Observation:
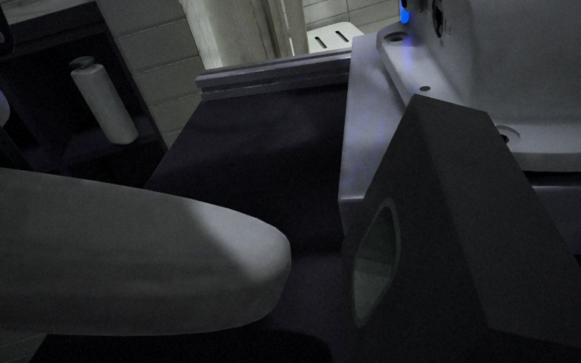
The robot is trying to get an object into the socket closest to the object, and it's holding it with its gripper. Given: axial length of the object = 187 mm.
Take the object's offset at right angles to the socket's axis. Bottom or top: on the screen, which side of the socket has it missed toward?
bottom

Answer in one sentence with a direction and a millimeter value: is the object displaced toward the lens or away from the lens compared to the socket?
It is displaced 2.7 mm away from the lens.

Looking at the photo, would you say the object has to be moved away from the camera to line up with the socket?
No

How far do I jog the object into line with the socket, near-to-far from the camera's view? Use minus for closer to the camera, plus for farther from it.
-2.7 mm

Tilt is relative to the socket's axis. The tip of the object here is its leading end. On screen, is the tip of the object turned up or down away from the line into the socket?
up

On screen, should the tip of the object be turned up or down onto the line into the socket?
down

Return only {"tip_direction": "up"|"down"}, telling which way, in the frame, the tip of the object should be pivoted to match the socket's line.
{"tip_direction": "down"}

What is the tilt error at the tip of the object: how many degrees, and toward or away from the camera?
4° away from the camera
